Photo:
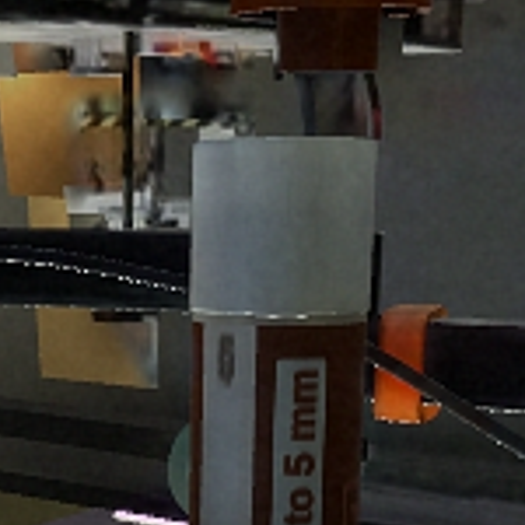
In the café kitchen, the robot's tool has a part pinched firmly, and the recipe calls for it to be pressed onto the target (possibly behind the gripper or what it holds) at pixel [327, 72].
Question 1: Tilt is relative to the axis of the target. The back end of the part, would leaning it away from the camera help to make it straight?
Yes
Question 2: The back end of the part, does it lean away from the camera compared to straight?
No
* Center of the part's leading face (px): (284, 140)
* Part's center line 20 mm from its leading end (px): (278, 345)
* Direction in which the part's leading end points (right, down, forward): [-0.01, -0.97, -0.23]
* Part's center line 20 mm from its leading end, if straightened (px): (278, 344)
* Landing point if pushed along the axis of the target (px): (286, 74)
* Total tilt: 3 deg
